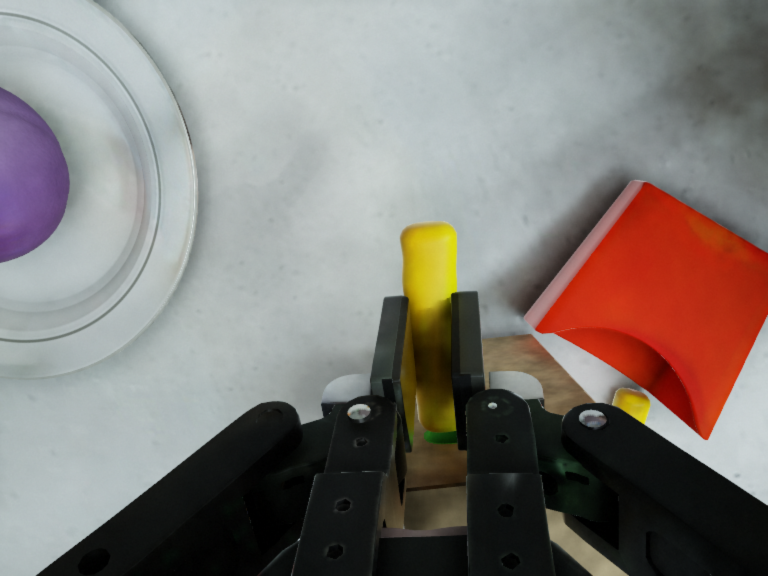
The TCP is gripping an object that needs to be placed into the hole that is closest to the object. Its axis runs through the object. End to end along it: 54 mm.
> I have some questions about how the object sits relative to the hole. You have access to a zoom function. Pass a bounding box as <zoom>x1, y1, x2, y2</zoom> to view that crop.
<zoom>330, 250, 580, 500</zoom>
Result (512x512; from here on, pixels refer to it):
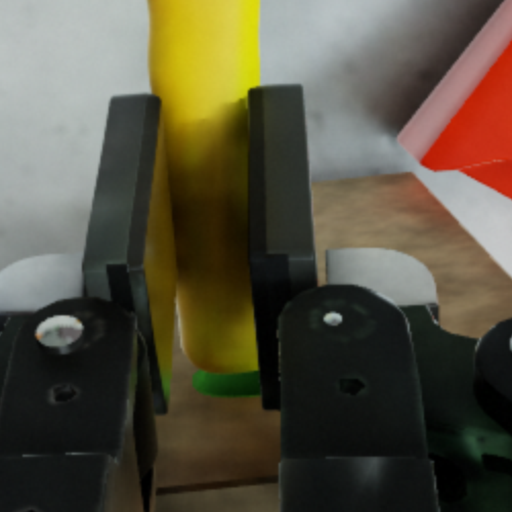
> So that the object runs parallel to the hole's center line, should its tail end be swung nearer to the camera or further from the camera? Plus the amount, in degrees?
Further, 2.9 deg
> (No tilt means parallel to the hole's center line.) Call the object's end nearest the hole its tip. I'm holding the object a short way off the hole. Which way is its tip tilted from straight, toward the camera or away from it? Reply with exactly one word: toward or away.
away
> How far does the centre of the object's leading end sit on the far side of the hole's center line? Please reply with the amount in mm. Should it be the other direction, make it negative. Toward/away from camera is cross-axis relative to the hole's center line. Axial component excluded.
-1
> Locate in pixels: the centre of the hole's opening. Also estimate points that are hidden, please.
(255, 376)
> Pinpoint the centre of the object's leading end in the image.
(236, 362)
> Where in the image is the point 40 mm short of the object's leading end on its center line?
(208, 59)
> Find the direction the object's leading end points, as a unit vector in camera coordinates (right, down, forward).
[0.10, 0.97, 0.22]
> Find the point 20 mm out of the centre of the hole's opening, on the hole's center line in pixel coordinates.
(241, 227)
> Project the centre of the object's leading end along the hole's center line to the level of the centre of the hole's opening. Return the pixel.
(237, 379)
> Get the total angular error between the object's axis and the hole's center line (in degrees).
2.9 deg
